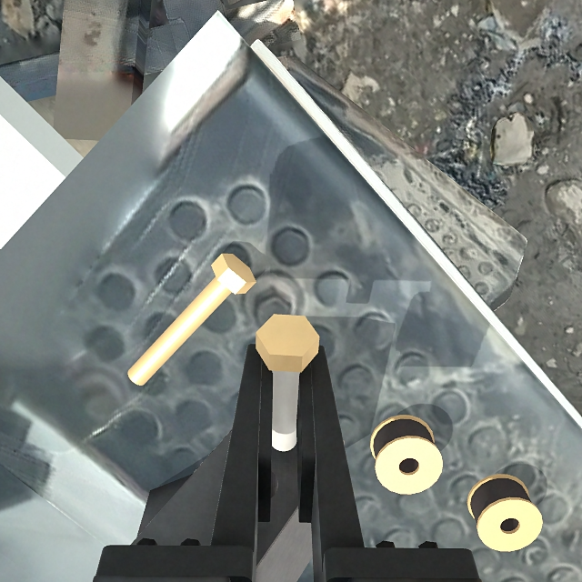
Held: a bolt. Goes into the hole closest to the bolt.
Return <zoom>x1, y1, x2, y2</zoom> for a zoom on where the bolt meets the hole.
<zoom>160, 360, 340, 540</zoom>
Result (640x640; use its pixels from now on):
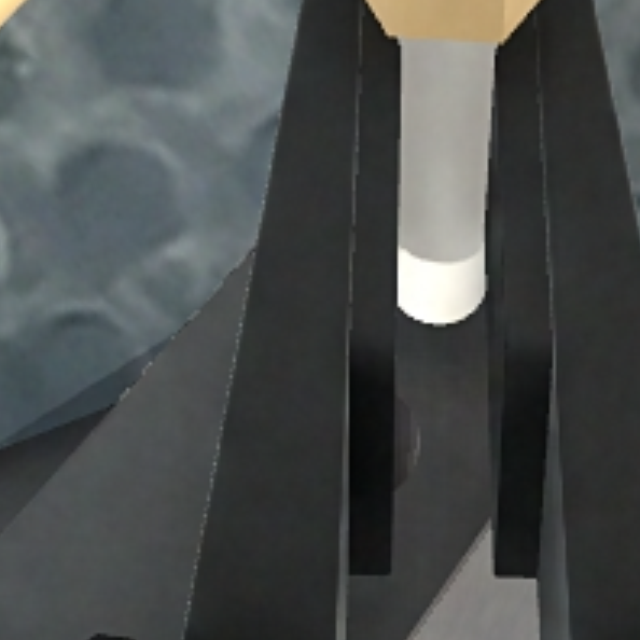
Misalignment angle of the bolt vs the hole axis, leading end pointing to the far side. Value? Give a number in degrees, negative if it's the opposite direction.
4.5
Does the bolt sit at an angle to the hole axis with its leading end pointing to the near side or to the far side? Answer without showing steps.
far side
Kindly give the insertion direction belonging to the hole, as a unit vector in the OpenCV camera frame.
[-0.04, 0.78, 0.62]
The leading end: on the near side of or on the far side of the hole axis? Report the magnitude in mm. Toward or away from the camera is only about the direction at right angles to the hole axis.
10.4 mm to the far side
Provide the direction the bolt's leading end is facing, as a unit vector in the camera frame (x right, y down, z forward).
[-0.03, 0.73, 0.68]
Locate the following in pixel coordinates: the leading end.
(438, 285)
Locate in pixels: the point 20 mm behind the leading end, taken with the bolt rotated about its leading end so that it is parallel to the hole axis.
(445, 122)
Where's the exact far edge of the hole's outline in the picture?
(346, 377)
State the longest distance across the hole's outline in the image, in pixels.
153
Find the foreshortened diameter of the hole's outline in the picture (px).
129
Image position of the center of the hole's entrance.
(343, 441)
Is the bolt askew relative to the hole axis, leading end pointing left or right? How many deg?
0.2° right
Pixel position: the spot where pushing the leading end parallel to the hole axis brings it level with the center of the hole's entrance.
(435, 339)
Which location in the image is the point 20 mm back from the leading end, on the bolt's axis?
(444, 137)
